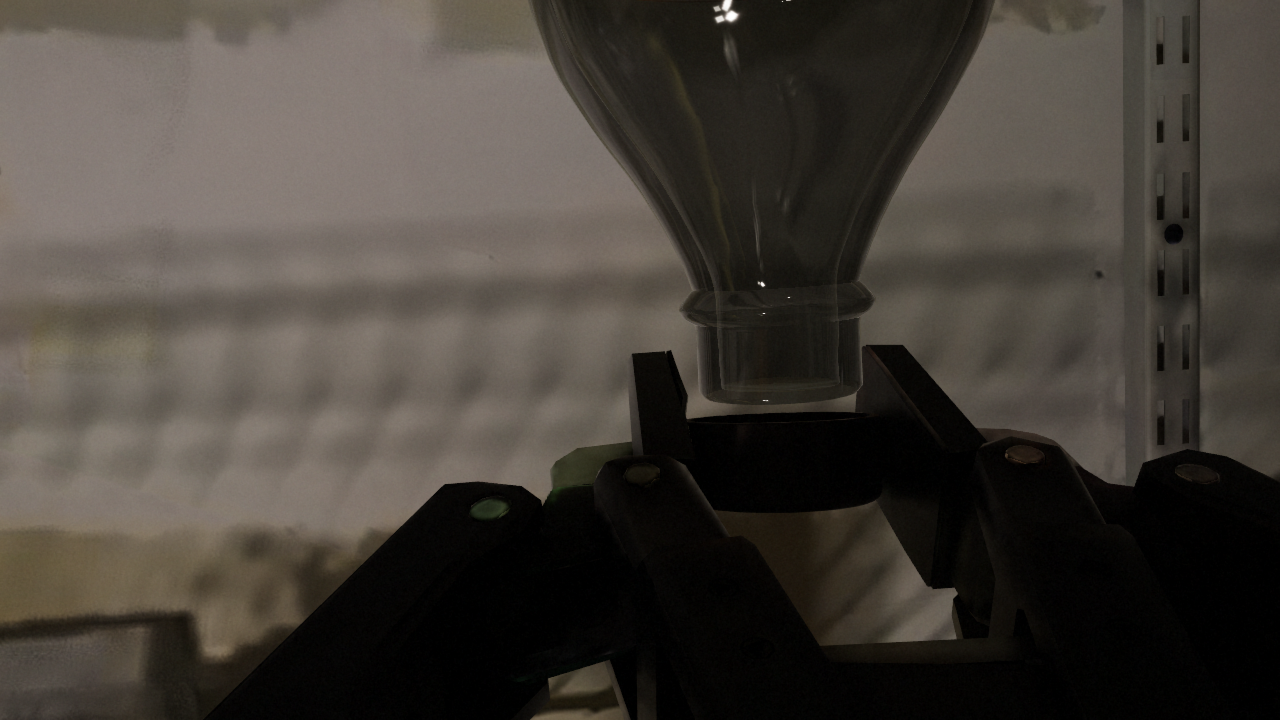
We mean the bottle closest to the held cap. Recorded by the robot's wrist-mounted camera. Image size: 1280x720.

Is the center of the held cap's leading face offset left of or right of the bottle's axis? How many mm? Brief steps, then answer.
Leading end at [779, 417], bottle at [779, 394]
Gap along the axis ≈ 3.6 mm
Pushed straight on, it lands at [778, 393]
Its miss has a component of 0.5 px left
Scale that way ≈ 6.61 px/mm
Offset = 0.5 / 6.61 = 0.1 mm
Answer: Left, 0.1 mm
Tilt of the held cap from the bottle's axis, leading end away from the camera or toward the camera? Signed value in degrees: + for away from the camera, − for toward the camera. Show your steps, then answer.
Leading end at [779, 417]
10 mm back along its center line: [782, 482]
If it were straight, that would be at [781, 481]
The difference has a component of 1.5 px toward the camera
At about 1.41 px/mm, that's 1.5 / 1.41 = 1.1 mm
Its tail end leans asin(1.1 / 10) = 6° that way, so its leading end points away from the camera
Answer: 6
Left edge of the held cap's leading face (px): [681, 420]
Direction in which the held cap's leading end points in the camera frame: [-0.04, -1.00, 0.01]
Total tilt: 6 degrees
